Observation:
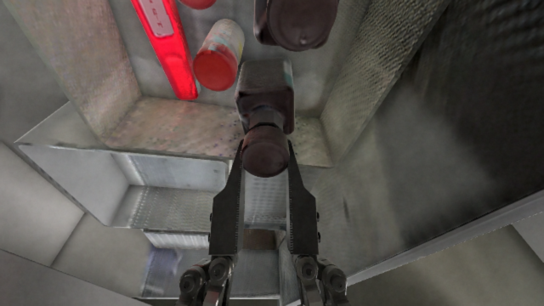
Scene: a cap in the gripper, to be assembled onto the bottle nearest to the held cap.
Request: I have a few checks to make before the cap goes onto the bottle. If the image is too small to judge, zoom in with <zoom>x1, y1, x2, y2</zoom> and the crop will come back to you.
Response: <zoom>220, 100, 320, 200</zoom>
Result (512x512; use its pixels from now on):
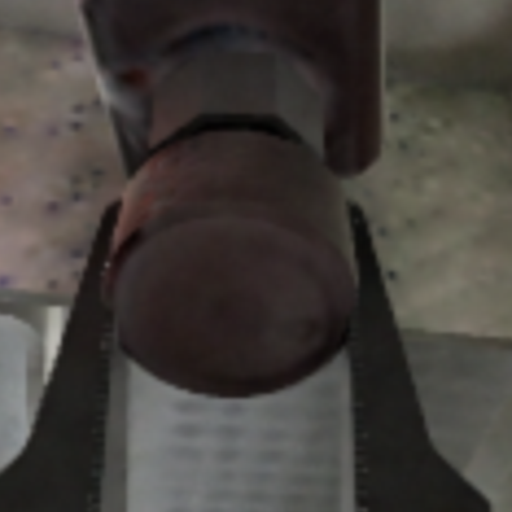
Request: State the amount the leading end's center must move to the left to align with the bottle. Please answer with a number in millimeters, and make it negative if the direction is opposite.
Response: +0.2
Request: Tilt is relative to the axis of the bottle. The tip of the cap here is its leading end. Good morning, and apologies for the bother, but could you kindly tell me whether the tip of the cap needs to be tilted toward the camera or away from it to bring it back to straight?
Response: Toward
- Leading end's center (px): (236, 229)
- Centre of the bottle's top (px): (235, 180)
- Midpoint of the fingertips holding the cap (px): (234, 203)
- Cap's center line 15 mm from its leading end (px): (232, 312)
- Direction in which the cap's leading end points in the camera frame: [0.01, -0.62, 0.78]
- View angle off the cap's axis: 36°
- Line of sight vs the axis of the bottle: 43°
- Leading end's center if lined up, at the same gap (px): (235, 228)
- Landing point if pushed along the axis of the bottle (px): (237, 180)
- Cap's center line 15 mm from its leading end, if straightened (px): (235, 329)
